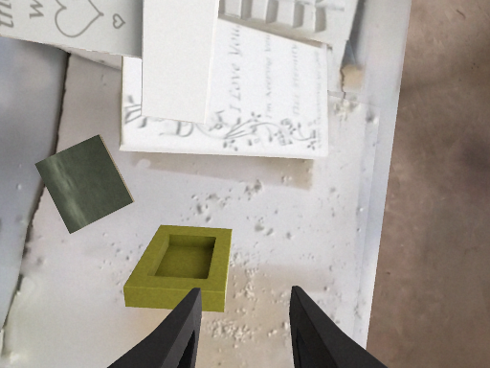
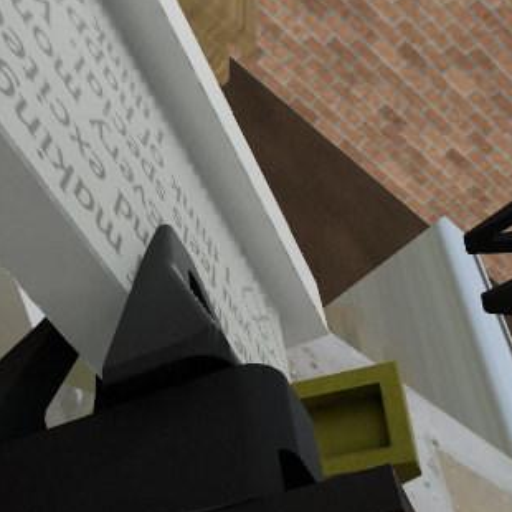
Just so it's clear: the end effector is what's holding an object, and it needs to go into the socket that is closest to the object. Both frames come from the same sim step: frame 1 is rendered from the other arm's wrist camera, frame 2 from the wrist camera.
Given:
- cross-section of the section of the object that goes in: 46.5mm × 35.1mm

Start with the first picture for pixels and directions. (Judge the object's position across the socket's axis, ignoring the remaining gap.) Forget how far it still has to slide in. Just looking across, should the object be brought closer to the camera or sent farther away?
closer
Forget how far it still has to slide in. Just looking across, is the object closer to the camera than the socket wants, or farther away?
farther away
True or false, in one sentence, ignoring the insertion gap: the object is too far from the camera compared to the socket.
True, it is too far from the camera.
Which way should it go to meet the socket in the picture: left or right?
Right
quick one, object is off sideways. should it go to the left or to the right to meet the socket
to the right
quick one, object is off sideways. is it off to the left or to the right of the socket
to the left
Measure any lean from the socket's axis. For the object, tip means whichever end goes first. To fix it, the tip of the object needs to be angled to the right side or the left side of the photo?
It needs to be angled to the right side.
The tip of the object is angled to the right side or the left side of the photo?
It is angled to the left side.
